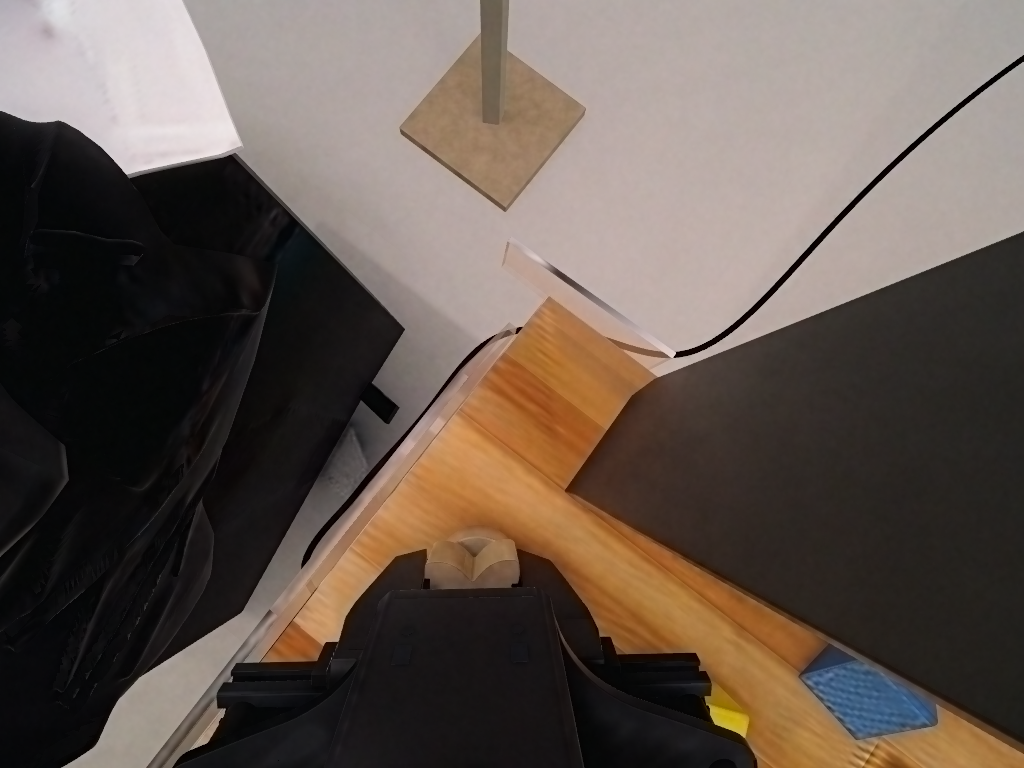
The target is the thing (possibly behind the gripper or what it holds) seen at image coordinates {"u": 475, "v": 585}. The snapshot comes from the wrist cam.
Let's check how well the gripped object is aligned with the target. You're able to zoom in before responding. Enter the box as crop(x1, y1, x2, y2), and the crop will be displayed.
crop(360, 490, 550, 680)
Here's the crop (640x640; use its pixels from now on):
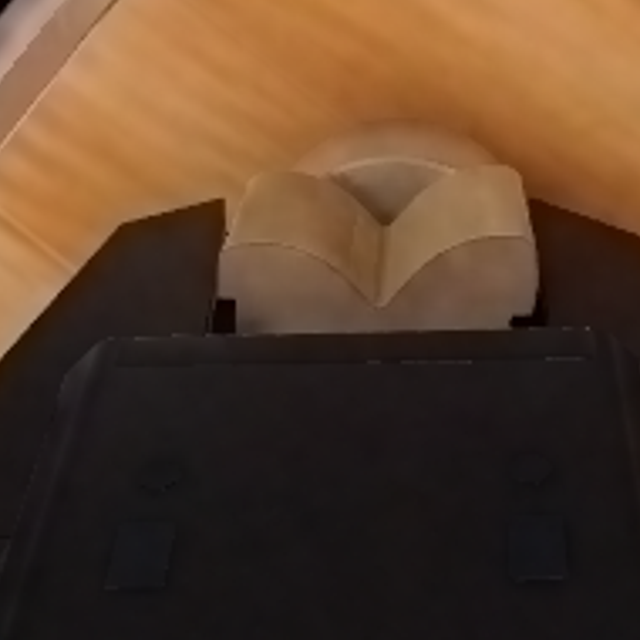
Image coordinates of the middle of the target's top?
(390, 320)
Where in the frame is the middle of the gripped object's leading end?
(387, 308)
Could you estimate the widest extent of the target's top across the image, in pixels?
333
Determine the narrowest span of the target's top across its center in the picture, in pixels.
318
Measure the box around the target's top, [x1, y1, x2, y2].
[229, 158, 550, 486]
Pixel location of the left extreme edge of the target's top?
(228, 322)
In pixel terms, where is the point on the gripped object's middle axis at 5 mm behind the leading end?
(386, 324)
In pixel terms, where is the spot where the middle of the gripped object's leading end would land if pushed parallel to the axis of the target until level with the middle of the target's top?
(388, 299)
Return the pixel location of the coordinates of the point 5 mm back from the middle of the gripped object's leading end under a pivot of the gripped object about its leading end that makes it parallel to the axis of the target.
(385, 320)
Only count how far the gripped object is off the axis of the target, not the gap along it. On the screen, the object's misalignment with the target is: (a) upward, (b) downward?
(a) upward
